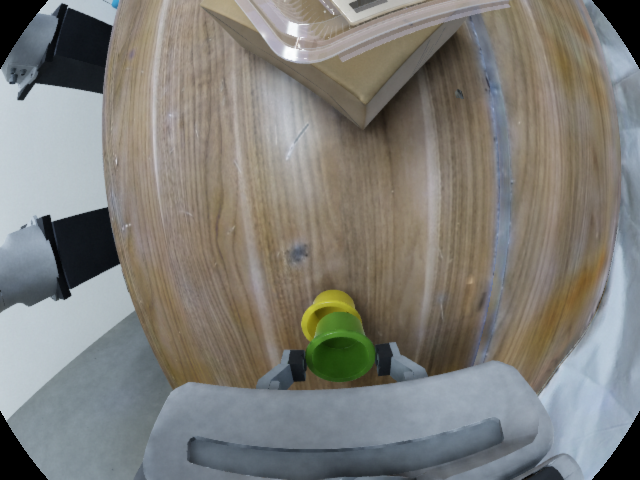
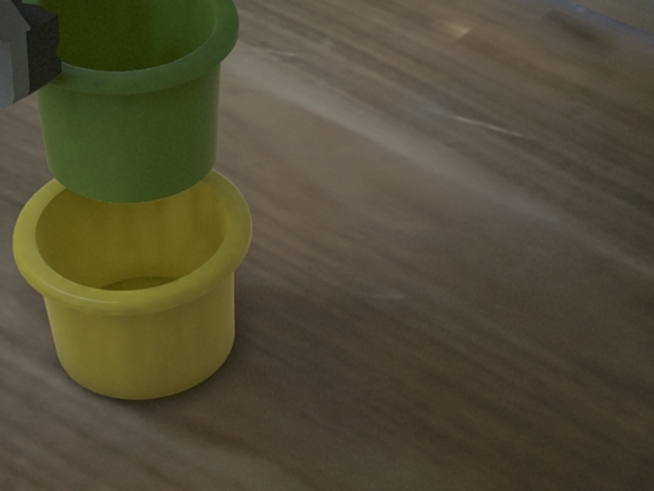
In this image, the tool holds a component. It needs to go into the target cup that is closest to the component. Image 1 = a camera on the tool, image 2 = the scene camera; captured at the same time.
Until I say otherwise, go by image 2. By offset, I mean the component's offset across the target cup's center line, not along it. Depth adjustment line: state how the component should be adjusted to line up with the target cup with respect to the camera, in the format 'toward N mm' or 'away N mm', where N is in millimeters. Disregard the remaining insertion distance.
toward 10 mm

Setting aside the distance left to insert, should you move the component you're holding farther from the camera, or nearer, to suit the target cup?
Nearer

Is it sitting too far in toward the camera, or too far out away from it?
Too far out away from it

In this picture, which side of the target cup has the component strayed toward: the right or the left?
It has strayed toward the right.

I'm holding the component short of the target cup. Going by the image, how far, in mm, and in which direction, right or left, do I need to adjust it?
2 mm, left

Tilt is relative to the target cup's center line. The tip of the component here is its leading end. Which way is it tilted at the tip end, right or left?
left

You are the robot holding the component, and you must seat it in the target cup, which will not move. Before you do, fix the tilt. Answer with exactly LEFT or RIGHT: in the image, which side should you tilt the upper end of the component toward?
LEFT

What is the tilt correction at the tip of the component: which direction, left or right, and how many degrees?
Right, 2°

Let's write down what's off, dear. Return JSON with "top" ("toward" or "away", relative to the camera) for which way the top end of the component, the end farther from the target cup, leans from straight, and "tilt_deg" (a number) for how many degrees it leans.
{"top": "away", "tilt_deg": 3}

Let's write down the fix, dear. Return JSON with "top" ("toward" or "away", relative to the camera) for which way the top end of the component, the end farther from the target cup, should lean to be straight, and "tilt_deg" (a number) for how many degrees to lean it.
{"top": "toward", "tilt_deg": 3}
